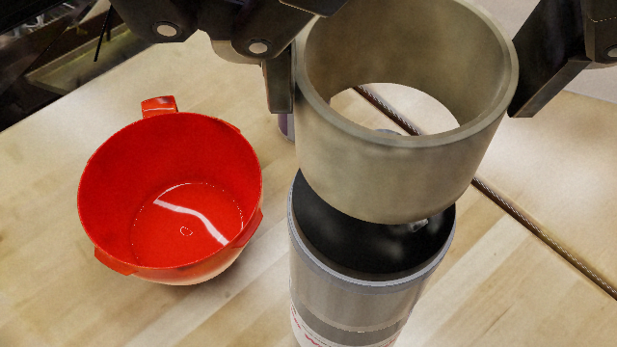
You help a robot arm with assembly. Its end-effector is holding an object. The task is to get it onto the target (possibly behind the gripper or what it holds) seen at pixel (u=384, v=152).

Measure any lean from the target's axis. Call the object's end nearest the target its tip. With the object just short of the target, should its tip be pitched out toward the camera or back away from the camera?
Out toward the camera
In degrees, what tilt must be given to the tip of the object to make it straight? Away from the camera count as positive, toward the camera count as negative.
-2°
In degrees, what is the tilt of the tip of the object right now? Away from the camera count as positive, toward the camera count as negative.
+2°
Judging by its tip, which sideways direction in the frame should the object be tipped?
Left
